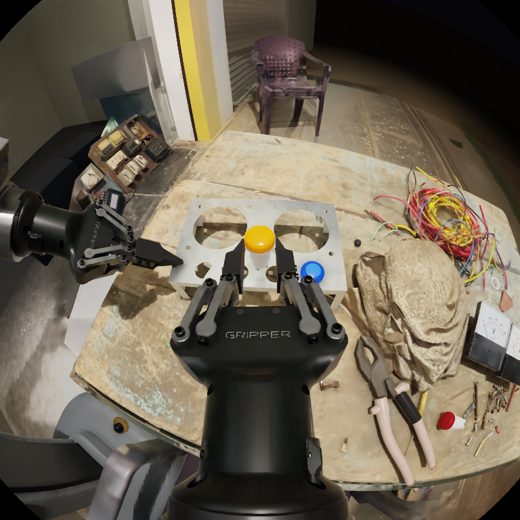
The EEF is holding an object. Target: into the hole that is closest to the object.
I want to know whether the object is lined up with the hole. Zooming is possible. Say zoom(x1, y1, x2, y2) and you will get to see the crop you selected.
zoom(230, 210, 330, 310)
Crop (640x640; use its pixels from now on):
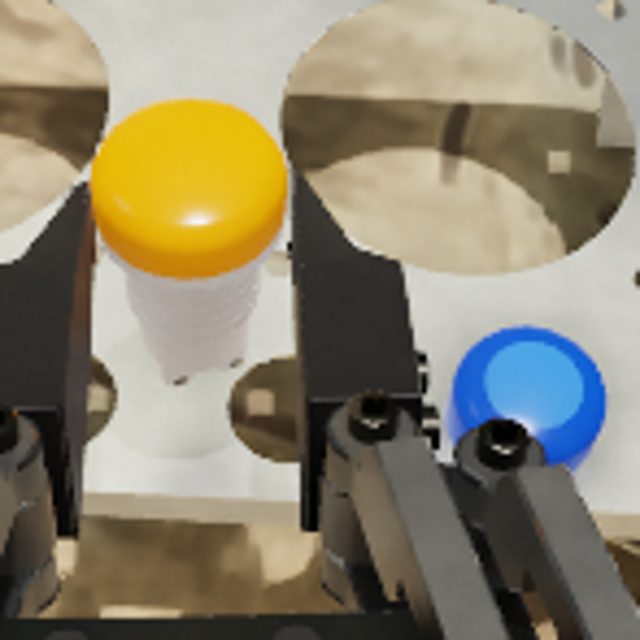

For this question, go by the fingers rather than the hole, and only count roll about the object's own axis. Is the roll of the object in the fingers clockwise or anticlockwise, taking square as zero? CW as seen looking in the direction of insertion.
Anticlockwise

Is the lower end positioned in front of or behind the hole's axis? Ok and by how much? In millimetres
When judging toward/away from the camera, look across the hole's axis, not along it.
In front, 0.9 mm

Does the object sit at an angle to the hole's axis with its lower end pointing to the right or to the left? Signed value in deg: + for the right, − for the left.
1

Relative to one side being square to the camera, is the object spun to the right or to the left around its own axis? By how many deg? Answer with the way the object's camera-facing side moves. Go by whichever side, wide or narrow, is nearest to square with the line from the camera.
Right, 18°

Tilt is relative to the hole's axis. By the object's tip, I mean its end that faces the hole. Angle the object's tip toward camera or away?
away

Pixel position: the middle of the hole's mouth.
[289, 408]

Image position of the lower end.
[195, 353]

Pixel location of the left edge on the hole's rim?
[227, 406]

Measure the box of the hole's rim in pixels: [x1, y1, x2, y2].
[228, 355, 351, 463]

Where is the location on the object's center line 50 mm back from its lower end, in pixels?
[187, 158]

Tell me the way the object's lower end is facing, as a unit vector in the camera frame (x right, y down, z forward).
[0.02, 0.55, 0.84]

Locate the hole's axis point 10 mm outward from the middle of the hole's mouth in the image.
[292, 381]

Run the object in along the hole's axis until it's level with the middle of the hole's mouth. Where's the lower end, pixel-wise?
[196, 409]

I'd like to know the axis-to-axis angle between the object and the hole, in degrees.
2°
